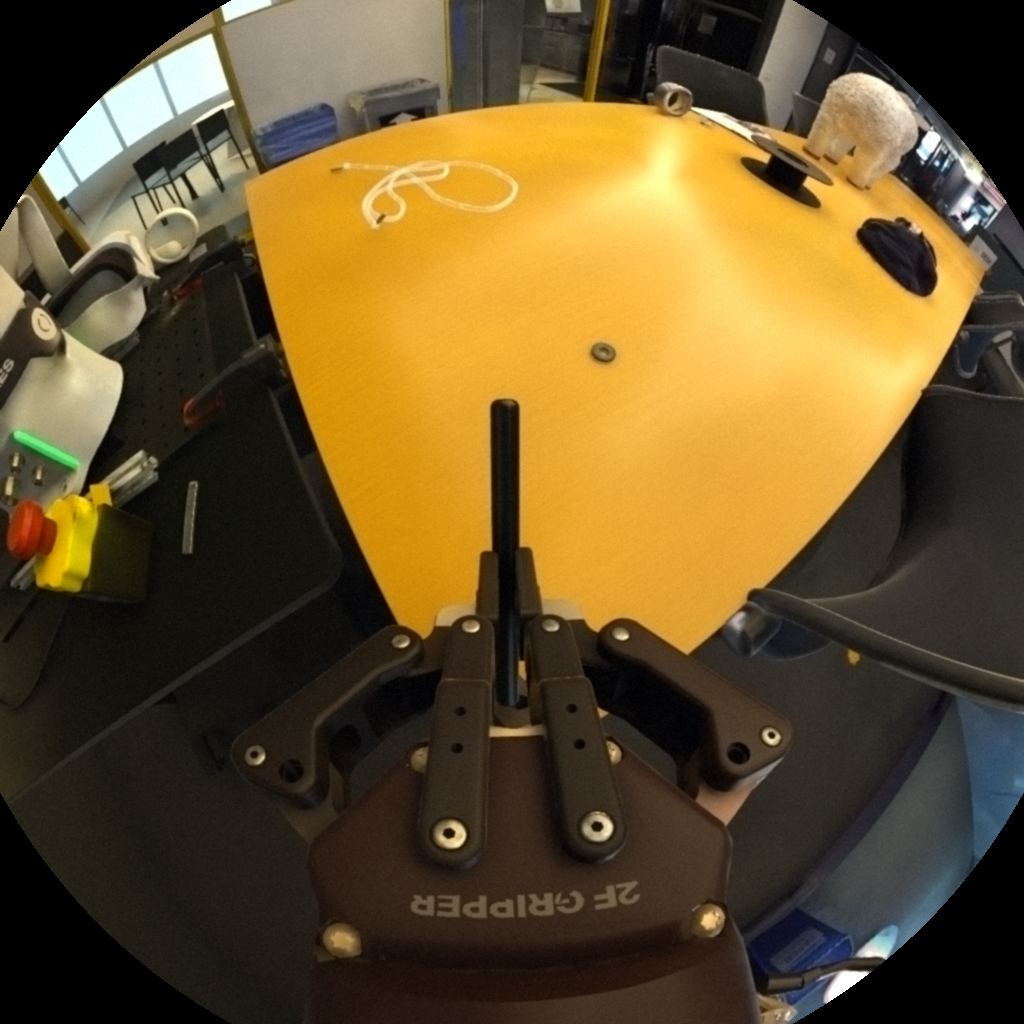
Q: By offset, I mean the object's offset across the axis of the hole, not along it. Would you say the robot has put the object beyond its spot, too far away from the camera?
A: No

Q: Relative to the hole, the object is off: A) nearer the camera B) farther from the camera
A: A

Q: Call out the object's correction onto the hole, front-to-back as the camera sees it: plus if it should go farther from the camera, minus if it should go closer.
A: +8.1 mm

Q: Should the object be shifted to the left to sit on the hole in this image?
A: No

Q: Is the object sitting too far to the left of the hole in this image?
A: Yes

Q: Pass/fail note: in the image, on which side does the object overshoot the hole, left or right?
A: Left
